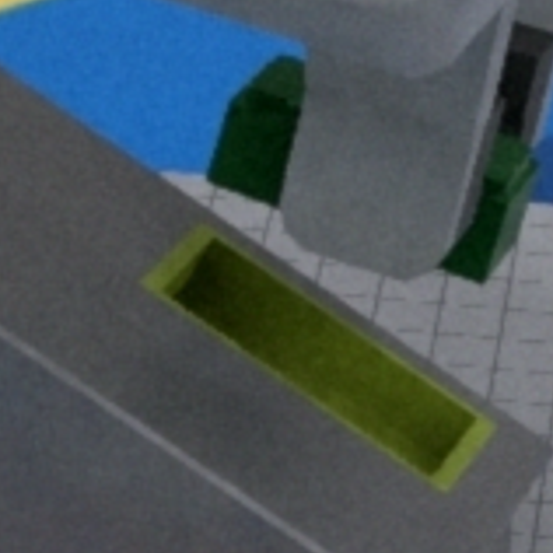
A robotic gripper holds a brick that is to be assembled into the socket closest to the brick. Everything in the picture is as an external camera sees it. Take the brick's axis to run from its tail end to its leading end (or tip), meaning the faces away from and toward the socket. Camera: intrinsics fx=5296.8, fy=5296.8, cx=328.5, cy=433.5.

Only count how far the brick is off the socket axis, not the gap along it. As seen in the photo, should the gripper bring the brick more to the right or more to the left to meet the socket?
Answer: It should bring it more to the right.
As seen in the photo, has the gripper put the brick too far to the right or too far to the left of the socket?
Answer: It has put it too far to the left.
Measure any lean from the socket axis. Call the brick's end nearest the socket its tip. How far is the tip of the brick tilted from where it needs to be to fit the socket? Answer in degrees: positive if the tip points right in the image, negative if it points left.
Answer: +15°
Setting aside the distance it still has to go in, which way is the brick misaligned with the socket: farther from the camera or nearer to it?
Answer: Nearer
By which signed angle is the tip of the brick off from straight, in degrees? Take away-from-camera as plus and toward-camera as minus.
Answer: -2°
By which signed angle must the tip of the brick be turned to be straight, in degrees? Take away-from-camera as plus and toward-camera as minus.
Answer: +2°
